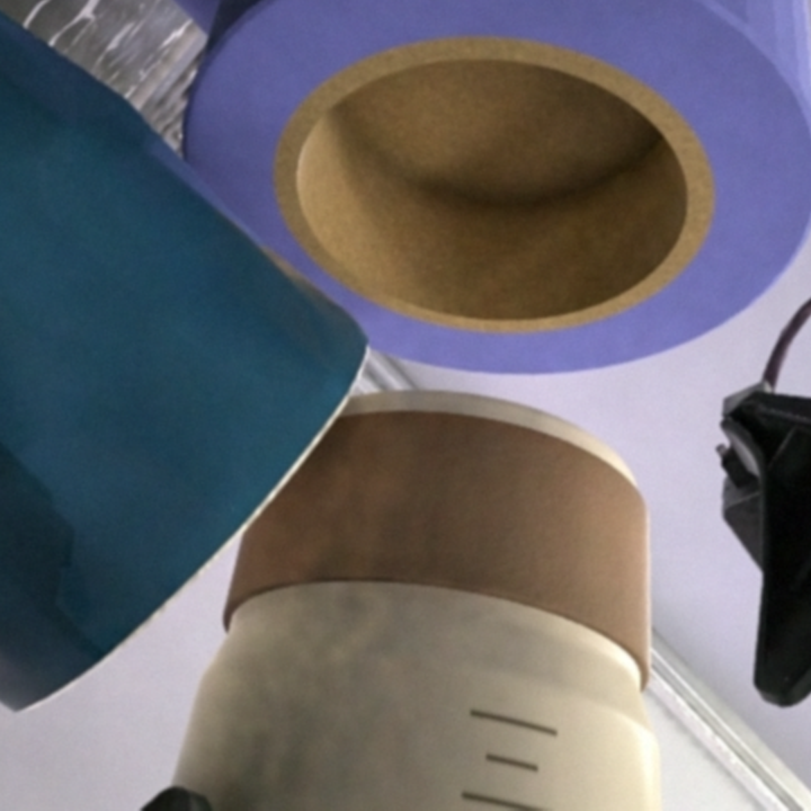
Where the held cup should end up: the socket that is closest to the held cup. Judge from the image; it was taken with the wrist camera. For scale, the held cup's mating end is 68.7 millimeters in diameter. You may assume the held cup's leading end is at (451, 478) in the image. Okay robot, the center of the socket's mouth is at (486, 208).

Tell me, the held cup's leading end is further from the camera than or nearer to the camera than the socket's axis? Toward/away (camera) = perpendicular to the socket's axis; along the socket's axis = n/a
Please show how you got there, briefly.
Leading end at (451, 478), socket at (486, 208)
Gap along the axis ≈ 44.7 mm
Pushed straight in, it lands at (476, 278)
Its miss has a component of 71.0 px further from the camera
Scale that way ≈ 3.31 px/mm
Offset = 71.0 / 3.31 = 21.5 mm
So: further
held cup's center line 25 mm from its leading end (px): (436, 613)
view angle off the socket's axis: 49°
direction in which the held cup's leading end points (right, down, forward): [0.15, -0.84, 0.53]
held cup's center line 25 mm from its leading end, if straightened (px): (435, 613)
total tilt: 1°
